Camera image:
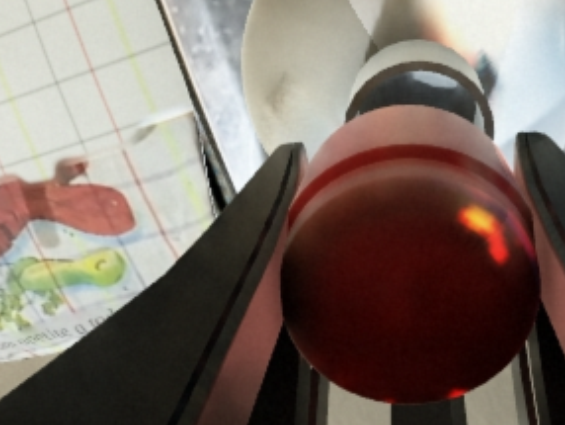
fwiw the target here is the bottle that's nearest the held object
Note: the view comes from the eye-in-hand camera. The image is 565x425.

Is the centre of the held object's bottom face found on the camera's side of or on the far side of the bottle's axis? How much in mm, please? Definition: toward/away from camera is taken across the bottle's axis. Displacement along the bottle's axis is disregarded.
5.1 mm to the far side
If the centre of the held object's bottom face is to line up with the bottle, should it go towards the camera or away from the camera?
Towards
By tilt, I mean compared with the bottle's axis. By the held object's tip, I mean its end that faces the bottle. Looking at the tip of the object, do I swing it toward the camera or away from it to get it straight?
Toward
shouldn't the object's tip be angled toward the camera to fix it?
yes
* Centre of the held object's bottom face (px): (408, 205)
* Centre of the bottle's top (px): (419, 134)
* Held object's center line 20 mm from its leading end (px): (410, 265)
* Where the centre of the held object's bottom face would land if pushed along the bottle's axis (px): (408, 166)
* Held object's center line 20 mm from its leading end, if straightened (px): (410, 277)
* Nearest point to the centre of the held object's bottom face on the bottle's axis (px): (421, 169)
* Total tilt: 4 degrees
